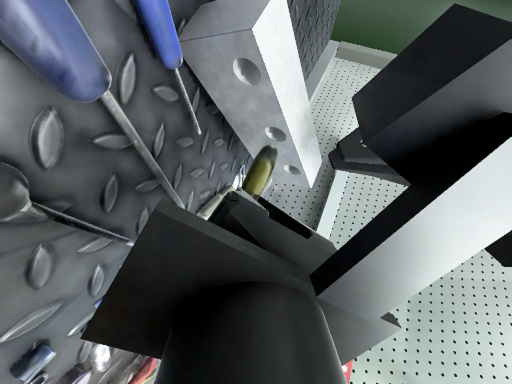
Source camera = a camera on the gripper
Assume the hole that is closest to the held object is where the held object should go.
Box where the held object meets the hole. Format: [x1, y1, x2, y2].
[230, 110, 340, 220]
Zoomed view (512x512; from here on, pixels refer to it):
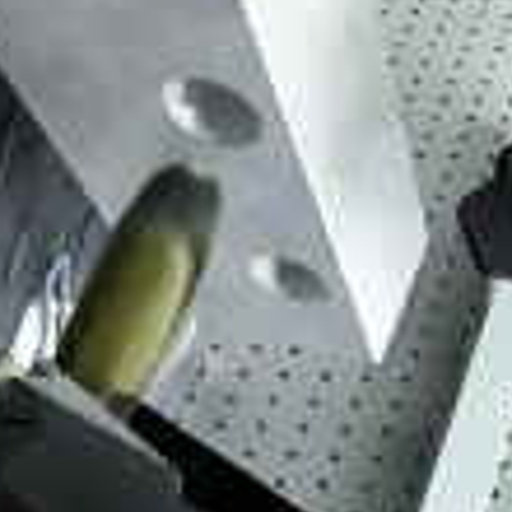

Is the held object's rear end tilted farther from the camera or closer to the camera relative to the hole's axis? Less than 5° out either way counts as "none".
none

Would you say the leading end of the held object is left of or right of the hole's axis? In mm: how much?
2.0 mm right

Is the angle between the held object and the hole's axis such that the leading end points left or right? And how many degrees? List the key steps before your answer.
Leading end at (194, 175)
30 mm back along its center line: (128, 312)
If it were straight, that would be at (126, 313)
The difference has a component of 0.8 px right
At about 5.65 px/mm, that's 0.8 / 5.65 = 0.1 mm
Its rear end leans asin(0.1 / 30) = 0° that way
So: 0°

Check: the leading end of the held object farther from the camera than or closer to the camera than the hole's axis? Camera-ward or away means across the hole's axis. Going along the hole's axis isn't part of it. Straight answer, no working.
Farther
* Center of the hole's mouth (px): (212, 113)
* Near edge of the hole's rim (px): (225, 86)
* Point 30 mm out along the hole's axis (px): (144, 251)

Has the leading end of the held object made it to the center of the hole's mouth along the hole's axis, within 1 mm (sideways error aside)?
No
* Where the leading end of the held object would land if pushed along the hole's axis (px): (214, 133)
